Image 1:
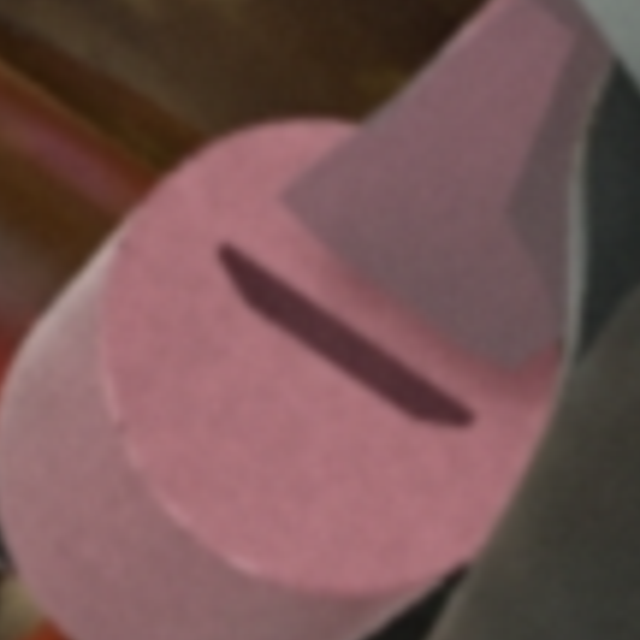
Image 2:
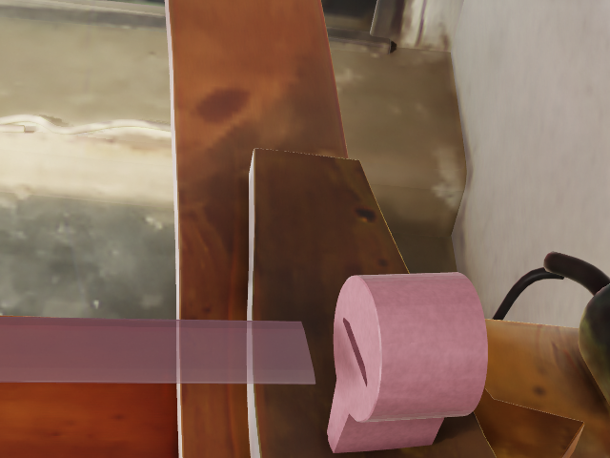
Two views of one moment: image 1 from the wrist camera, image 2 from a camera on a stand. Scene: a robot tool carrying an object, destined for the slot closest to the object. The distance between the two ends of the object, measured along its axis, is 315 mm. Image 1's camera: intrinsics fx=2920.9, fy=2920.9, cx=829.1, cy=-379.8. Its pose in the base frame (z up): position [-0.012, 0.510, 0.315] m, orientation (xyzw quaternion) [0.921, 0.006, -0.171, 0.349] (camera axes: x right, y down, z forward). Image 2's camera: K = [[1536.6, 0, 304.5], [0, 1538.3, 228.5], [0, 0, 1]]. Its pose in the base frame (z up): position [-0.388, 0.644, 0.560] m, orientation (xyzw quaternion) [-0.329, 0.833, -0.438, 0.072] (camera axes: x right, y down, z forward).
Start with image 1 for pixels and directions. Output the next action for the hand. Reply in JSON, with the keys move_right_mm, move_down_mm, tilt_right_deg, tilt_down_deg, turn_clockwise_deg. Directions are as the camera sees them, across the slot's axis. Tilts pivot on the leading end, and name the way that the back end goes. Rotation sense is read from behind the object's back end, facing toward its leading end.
{"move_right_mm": 1.8, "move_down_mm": -0.6, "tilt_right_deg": -3, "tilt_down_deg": -2, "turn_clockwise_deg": 0}
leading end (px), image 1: (393, 286)
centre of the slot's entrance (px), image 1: (341, 345)
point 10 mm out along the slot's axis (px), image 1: (372, 317)
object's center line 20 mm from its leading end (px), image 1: (469, 231)
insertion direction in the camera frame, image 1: [-0.49, 0.52, 0.70]
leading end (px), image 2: (308, 351)
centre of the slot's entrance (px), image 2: (355, 348)
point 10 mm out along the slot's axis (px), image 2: (332, 349)
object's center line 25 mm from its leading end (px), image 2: (248, 350)
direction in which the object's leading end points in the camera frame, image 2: [0.97, 0.03, 0.25]
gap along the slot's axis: 0.0210 m
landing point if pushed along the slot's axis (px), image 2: (357, 348)
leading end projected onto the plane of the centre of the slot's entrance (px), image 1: (327, 348)
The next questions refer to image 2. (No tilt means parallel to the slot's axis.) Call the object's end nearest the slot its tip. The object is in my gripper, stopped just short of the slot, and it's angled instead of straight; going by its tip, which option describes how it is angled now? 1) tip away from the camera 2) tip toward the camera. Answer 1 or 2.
2
